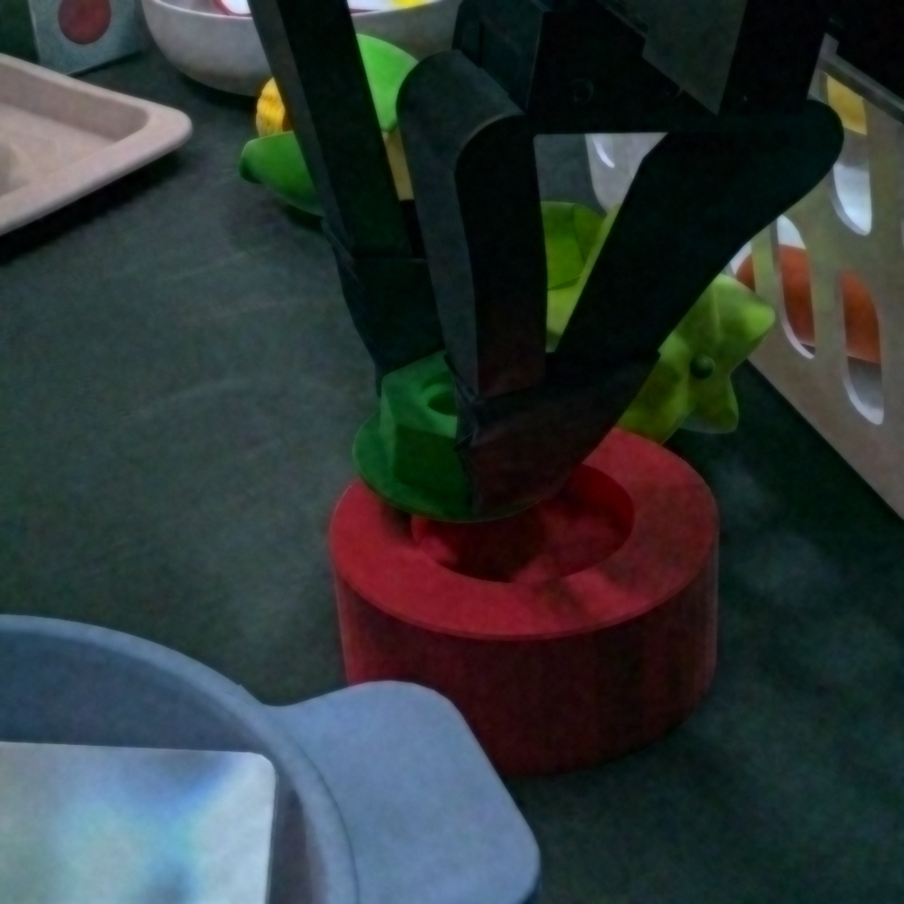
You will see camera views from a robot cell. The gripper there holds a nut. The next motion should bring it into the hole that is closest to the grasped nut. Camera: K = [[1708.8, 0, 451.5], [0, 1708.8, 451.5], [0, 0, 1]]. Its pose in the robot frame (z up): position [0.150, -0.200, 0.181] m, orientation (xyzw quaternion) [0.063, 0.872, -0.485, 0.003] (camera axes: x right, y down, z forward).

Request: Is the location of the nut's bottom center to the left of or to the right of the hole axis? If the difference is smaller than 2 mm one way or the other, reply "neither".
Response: left
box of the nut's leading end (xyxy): [352, 399, 562, 525]
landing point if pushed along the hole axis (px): [459, 483]
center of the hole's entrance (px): [522, 515]
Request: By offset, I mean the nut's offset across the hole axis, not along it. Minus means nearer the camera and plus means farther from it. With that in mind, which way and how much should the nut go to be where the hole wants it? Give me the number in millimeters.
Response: -11 mm
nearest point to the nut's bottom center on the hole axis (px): [521, 491]
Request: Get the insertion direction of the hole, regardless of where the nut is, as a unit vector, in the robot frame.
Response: [0.00, 0.00, -1.00]
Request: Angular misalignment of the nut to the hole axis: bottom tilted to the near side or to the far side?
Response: far side
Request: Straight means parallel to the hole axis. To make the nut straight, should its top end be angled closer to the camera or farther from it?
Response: It should be angled farther from the camera.
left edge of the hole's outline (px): [411, 523]
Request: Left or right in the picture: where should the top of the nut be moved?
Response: Left
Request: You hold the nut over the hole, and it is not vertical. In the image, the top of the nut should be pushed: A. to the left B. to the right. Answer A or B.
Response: A
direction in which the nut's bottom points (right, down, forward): [-0.05, 0.80, 0.59]
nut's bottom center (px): [457, 459]
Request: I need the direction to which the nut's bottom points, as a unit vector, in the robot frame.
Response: [0.10, -0.09, -0.99]
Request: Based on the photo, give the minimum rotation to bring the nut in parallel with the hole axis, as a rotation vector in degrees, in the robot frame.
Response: [5, 6, 0]
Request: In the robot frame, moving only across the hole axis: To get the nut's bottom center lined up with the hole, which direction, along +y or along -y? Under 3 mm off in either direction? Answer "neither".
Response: +y
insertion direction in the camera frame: [0.07, 0.85, 0.53]
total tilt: 8 degrees
